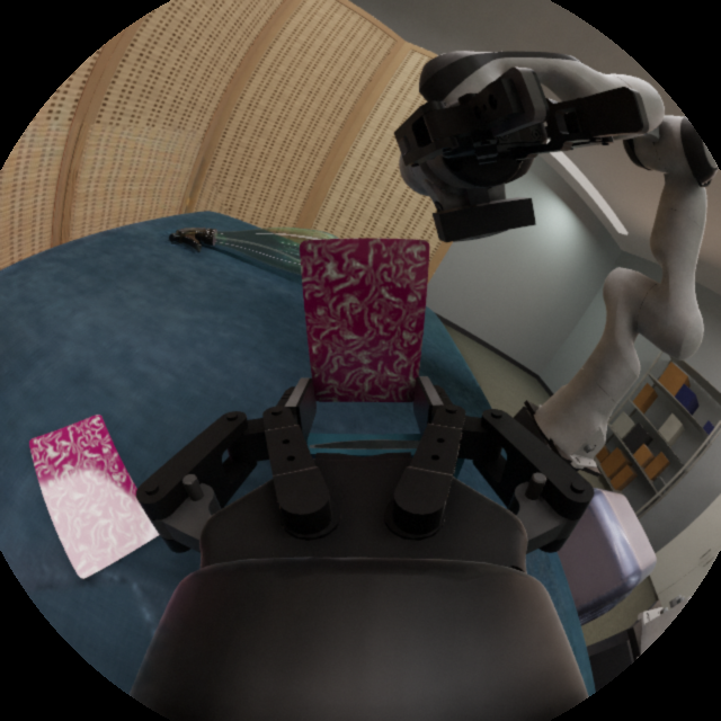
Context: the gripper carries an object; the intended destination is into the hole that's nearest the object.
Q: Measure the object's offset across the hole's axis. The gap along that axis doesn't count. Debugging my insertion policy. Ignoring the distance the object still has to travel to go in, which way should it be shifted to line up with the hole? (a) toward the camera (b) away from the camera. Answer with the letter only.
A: a
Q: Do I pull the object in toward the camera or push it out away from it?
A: Pull it in toward the camera, 29.9 mm.
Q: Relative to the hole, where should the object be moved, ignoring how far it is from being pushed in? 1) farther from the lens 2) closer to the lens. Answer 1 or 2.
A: 2
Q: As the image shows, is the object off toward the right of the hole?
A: No
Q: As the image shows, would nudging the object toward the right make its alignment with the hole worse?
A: No
